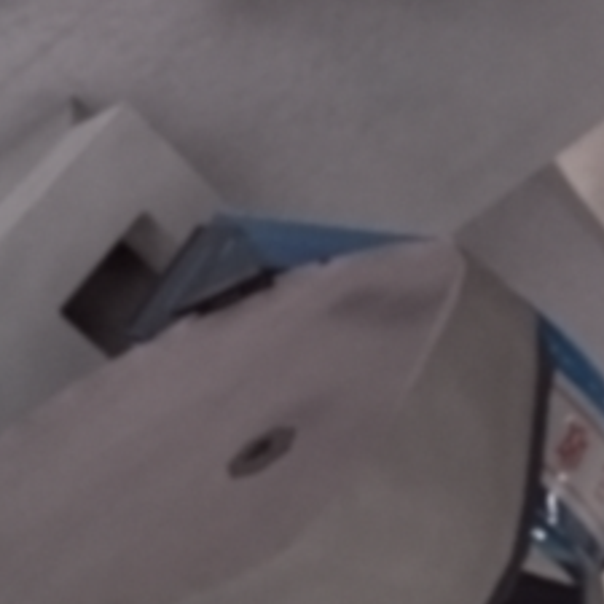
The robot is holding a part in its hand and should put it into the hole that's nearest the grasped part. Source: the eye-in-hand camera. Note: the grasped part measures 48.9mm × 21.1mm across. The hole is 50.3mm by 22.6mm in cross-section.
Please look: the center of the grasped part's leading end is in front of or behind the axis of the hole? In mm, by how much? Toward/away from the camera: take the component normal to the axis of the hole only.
0.4 mm in front
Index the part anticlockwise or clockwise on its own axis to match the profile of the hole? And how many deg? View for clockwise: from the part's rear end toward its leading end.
4 deg clockwise
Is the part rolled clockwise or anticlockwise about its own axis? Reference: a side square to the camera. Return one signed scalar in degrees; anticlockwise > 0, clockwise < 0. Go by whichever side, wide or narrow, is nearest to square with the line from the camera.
-20
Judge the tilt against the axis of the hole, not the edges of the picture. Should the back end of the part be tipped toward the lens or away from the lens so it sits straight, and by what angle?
Toward the lens, 4°
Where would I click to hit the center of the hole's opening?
(206, 357)
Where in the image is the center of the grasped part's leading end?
(272, 370)
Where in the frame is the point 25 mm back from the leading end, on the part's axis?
(378, 399)
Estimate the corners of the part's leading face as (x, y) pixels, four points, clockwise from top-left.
(195, 222), (398, 402), (341, 495), (120, 326)
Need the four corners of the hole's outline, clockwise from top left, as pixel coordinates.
(144, 208), (338, 393), (268, 491), (56, 311)
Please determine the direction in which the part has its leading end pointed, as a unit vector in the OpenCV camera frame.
[-0.60, 0.04, 0.80]
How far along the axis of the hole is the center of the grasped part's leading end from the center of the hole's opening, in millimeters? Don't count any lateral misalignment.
24.6 mm
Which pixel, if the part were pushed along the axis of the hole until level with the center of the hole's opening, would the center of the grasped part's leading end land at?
(205, 353)
